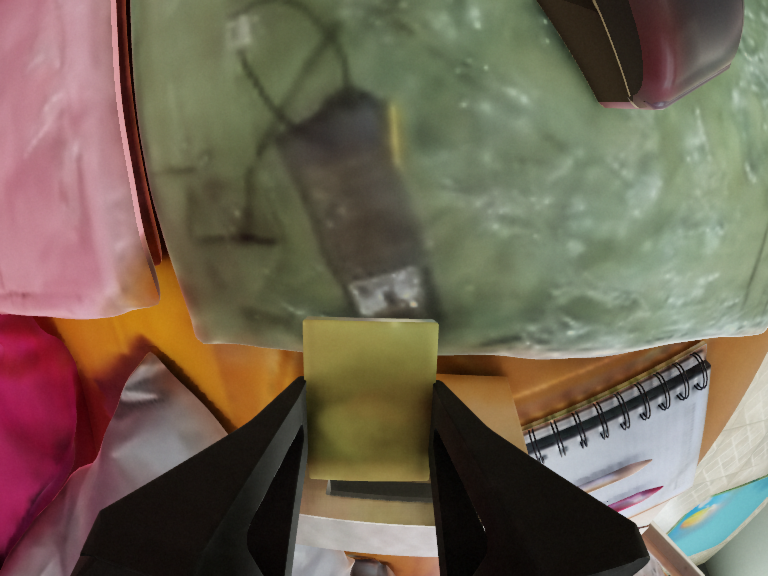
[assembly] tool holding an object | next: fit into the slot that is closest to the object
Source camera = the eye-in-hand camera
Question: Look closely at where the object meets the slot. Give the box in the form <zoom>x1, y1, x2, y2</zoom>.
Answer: <zoom>160, 250, 480, 570</zoom>
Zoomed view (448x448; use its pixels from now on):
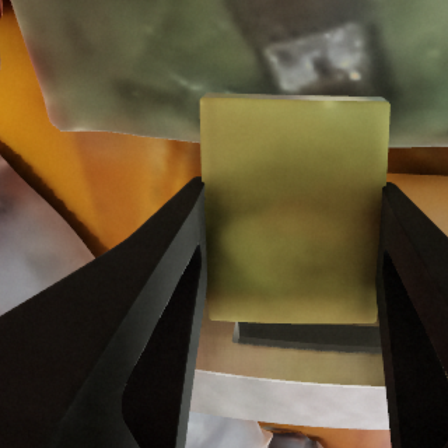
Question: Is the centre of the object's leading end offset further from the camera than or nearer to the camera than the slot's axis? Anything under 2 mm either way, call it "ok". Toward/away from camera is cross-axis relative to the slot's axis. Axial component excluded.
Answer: Nearer
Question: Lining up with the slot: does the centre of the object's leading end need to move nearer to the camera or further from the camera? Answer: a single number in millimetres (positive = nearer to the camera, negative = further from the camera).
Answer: -2.9
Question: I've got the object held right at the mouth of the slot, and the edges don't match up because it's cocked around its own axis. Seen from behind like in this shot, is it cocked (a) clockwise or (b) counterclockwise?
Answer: b
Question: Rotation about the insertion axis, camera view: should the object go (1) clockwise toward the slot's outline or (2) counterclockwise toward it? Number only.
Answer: 1
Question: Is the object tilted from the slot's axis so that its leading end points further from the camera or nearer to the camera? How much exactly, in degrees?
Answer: Nearer, 23°
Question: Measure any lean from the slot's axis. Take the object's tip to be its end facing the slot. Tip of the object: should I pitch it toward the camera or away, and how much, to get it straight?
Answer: Away, 23°
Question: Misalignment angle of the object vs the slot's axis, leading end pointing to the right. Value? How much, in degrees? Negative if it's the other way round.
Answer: 1
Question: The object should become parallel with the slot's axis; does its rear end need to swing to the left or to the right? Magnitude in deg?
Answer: Right, 1°
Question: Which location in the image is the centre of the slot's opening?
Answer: [311, 336]
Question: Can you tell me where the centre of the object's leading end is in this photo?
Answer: [292, 316]
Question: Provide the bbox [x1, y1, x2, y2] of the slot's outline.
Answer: [231, 315, 389, 355]
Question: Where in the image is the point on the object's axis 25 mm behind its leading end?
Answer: [294, 217]
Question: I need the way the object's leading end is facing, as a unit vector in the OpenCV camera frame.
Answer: [-0.02, 1.00, 0.06]
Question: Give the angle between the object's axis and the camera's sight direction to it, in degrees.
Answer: 58°
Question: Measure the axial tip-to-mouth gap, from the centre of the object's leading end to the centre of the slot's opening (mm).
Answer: 12.6 mm
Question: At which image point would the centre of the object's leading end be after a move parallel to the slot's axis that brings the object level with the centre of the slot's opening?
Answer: [292, 345]
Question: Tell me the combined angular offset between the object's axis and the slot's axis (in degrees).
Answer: 23°
